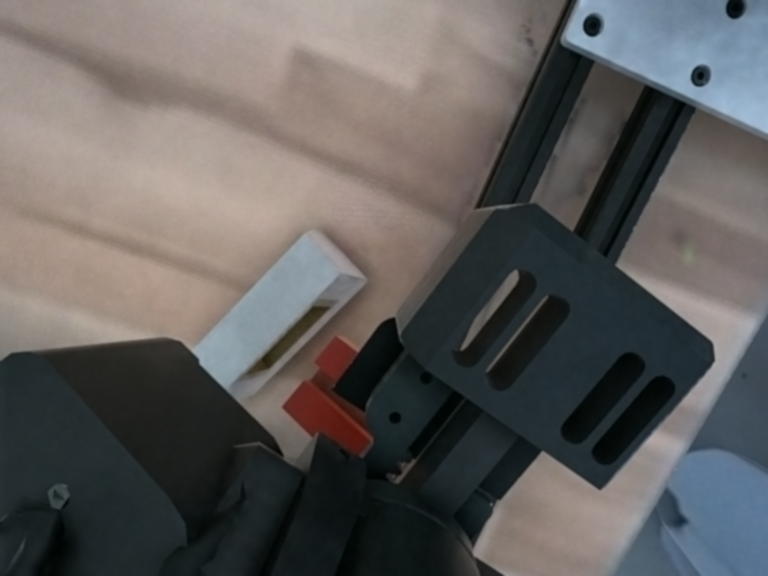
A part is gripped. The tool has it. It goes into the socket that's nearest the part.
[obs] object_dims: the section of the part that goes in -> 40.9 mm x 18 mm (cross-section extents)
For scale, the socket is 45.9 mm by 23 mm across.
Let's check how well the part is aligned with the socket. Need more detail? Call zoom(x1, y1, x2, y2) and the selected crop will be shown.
zoom(180, 250, 390, 460)
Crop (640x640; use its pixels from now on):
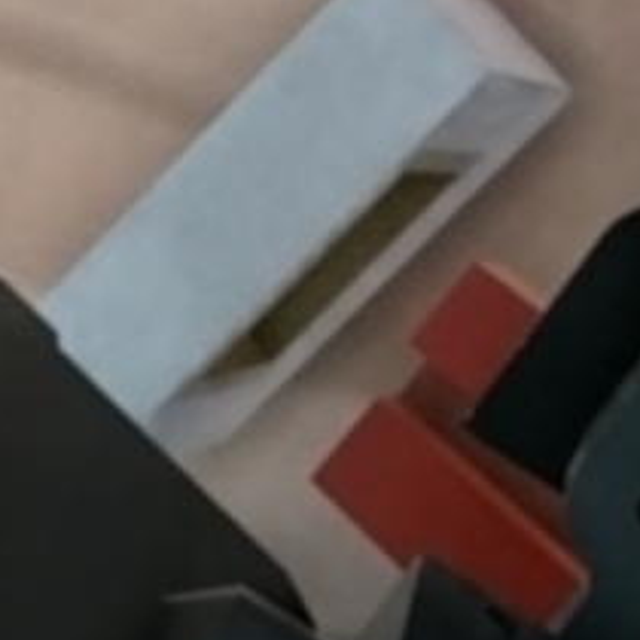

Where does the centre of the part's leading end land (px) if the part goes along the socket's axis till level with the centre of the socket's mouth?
[332, 275]

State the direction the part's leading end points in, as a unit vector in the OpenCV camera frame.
[-0.77, -0.60, 0.23]

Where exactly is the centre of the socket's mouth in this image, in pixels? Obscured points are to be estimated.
[333, 273]

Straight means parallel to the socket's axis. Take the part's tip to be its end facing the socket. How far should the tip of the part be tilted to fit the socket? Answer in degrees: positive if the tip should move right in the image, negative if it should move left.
+8.2°

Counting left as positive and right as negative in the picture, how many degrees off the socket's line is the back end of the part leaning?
-8.2°

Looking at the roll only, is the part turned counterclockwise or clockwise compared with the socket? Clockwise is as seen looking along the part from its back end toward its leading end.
clockwise

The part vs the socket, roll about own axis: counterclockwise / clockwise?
clockwise

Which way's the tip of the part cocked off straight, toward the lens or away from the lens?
Away

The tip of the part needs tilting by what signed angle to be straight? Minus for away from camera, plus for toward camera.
+4.3°

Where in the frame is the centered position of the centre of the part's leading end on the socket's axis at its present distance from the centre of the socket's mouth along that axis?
[409, 363]

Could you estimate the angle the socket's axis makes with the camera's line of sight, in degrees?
75.5°

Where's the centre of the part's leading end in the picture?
[408, 364]
